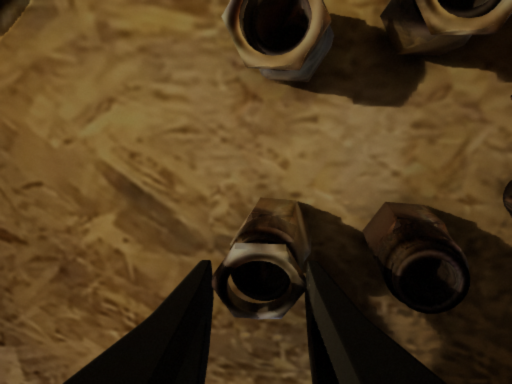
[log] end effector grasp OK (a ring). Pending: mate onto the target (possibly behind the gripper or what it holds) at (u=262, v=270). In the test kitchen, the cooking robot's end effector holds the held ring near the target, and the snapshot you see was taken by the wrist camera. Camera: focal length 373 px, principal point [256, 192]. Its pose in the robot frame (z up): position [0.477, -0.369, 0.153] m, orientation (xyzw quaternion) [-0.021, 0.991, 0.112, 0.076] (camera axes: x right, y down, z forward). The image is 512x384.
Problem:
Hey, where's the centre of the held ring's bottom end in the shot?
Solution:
[259, 278]
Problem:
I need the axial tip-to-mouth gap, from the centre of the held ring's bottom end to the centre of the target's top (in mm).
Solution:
5.3
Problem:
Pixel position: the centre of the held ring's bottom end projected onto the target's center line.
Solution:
[260, 278]
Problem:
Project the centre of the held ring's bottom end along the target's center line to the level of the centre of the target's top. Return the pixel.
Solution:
[261, 271]
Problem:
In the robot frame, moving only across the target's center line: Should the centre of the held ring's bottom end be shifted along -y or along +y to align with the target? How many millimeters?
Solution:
0.3 mm -y
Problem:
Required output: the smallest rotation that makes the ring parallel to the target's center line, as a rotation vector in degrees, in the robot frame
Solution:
[12, 8, 0]
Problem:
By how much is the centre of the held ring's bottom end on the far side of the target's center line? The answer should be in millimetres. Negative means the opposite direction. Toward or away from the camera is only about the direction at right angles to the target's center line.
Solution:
0.3
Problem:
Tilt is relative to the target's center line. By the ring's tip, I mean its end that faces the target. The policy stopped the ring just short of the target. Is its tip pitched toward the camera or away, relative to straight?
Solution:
Its tip is pitched toward the camera.
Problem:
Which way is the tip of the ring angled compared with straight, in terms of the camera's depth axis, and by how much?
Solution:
Toward the camera, 10°
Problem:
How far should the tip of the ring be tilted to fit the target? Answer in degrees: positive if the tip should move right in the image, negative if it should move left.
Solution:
+11°
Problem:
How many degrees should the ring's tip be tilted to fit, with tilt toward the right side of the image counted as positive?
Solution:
11°
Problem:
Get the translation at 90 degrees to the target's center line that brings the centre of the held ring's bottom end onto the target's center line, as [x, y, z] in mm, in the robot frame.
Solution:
[-0.3, -0.3, 0.0]
